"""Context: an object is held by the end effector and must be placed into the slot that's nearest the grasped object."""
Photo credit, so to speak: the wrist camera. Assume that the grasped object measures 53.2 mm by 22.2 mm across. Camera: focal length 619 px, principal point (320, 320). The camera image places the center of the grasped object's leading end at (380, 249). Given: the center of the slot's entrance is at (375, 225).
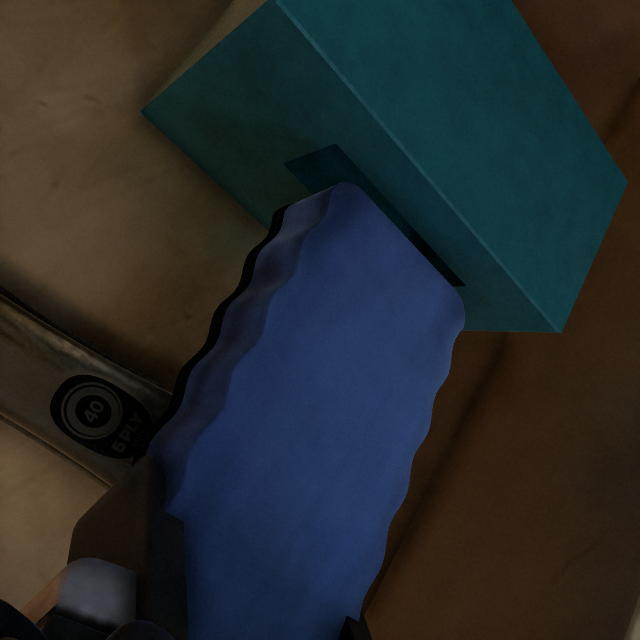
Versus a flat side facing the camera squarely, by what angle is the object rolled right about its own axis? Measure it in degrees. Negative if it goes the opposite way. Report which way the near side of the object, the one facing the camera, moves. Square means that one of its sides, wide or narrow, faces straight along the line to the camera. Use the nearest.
33.8

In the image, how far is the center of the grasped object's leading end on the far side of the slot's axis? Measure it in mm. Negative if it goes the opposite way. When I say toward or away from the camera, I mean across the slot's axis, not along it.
-5.9

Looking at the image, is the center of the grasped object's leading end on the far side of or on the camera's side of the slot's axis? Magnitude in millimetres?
Camera's side, 5.9 mm

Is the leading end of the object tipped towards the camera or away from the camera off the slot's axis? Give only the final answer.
Away

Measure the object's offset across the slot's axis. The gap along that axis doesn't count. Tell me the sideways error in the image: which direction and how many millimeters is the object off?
Right, 4.2 mm

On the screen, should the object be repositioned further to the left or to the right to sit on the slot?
It should be repositioned further to the left.
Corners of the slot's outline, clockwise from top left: (282, 163), (334, 142), (466, 286), (406, 289)
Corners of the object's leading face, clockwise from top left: (294, 202), (353, 176), (464, 295), (401, 307)
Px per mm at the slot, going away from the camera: 1.8
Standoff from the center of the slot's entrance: 8.6 mm
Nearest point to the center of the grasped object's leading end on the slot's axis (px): (360, 250)
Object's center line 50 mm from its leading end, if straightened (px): (281, 415)
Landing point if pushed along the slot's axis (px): (395, 224)
